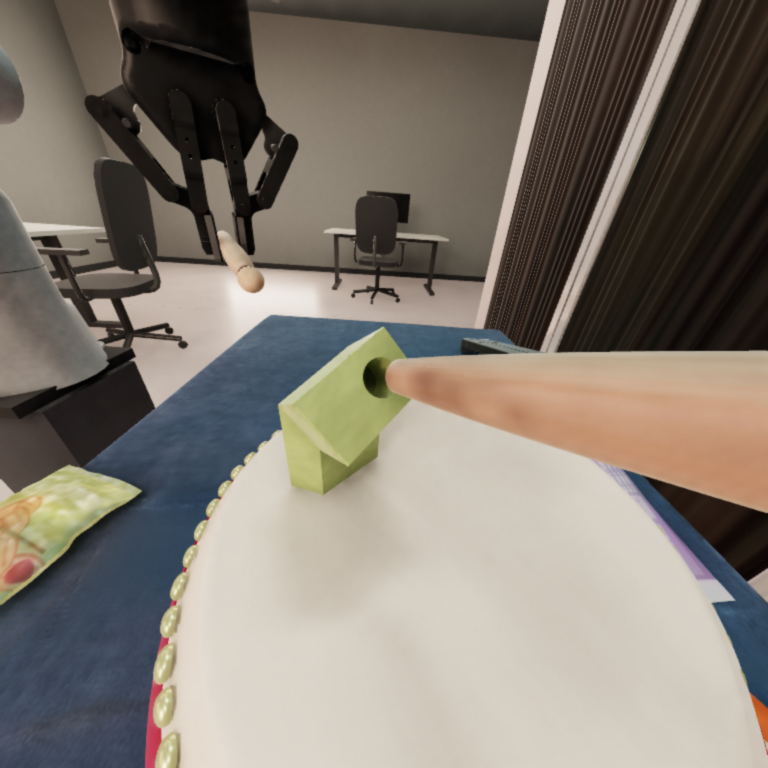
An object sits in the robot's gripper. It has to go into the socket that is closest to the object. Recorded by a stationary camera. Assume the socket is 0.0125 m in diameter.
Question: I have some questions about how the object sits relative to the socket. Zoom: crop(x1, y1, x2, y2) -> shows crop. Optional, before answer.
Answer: crop(330, 280, 510, 460)
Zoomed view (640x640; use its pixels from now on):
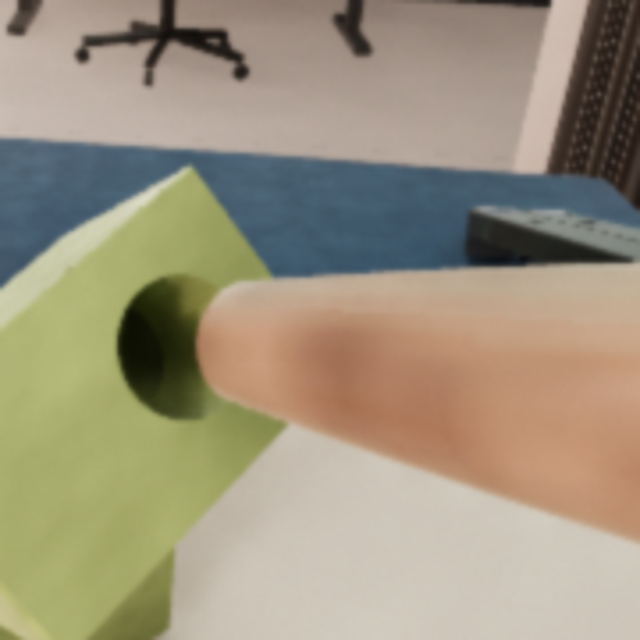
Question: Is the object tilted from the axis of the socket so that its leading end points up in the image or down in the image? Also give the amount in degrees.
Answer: Up, 11°
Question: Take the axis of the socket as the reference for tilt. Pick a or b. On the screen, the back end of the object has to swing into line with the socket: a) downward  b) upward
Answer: b
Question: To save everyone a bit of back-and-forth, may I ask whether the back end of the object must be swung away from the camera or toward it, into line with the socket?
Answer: Toward
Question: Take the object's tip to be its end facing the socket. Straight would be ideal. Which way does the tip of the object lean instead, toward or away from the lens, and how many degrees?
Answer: Toward the lens, 6°
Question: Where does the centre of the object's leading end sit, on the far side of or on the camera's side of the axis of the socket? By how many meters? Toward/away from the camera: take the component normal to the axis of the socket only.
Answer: 0.000 m
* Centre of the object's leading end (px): [235, 340]
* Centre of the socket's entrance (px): [184, 347]
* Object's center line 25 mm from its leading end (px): [498, 379]
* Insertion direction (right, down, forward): [-0.45, 0.07, 0.89]
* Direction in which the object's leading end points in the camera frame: [-0.56, -0.11, 0.82]
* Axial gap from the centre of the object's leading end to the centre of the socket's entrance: 0.009 m
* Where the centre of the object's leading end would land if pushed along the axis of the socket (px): [184, 349]
